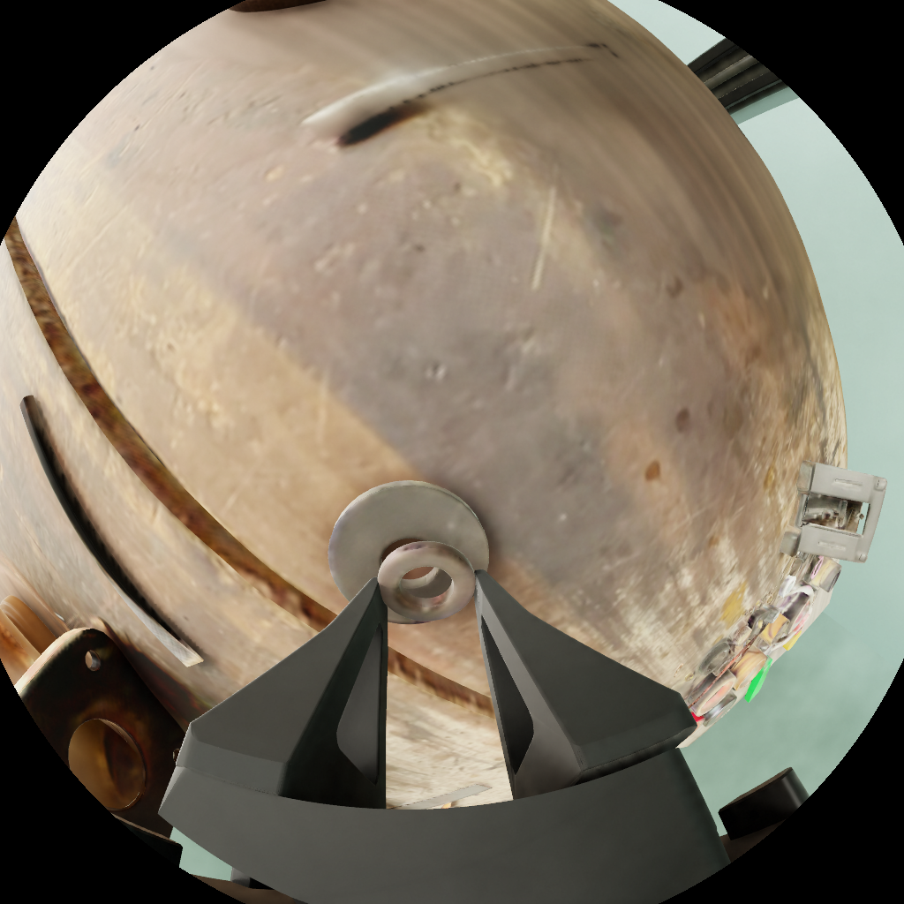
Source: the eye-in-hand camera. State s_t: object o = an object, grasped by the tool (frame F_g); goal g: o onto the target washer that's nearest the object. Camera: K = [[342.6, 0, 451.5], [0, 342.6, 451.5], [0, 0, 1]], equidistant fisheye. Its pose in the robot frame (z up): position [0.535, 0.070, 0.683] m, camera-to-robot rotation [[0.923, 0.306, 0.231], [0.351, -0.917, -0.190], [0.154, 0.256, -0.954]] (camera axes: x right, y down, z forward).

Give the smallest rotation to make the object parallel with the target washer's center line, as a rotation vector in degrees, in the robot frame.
[-7, 1, 0]

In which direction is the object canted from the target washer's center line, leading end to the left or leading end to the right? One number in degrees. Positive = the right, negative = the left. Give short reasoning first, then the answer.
Leading end at [426, 579]
10 mm back along its center line: [427, 602]
If it were straight, that would be at [429, 599]
The difference has a component of 2.3 px to the left
At about 3.47 px/mm, that's 2.3 / 3.47 = 0.7 mm
Its tail end leans asin(0.7 / 10) = 4° that way, so its leading end points to the right
Answer: +4

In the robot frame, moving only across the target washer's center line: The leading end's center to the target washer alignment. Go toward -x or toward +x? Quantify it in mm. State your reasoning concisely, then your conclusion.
Move to the right ≈ -4.6 mm, along [0.92, 0.40, 0.00]
Move further from the camera ≈ -1.1 mm, along [0.40, -0.92, 0.00]
x: -4.6 × 0.92 + -1.1 × 0.4 = -4.7 mm
Answer: 4.7 mm -x

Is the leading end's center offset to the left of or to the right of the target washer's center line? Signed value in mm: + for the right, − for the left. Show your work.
Leading end at [426, 579], target washer at [410, 564]
Gap along the axis ≈ 7.6 mm
Pushed straight on, it lands at [424, 565]
Its miss has a component of 14.0 px to the right
Scale that way ≈ 3.03 px/mm
Offset = 14.0 / 3.03 = 4.6 mm
Answer: +4.6

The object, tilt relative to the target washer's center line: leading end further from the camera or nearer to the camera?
Nearer

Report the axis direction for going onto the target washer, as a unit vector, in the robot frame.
[0.00, 0.00, -1.00]

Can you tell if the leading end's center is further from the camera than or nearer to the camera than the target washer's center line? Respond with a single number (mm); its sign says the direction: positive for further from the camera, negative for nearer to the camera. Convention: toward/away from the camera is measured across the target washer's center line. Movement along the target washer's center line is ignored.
+1.1

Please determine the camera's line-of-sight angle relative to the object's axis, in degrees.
43

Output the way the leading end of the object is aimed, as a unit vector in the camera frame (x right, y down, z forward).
[-0.09, -0.36, 0.93]
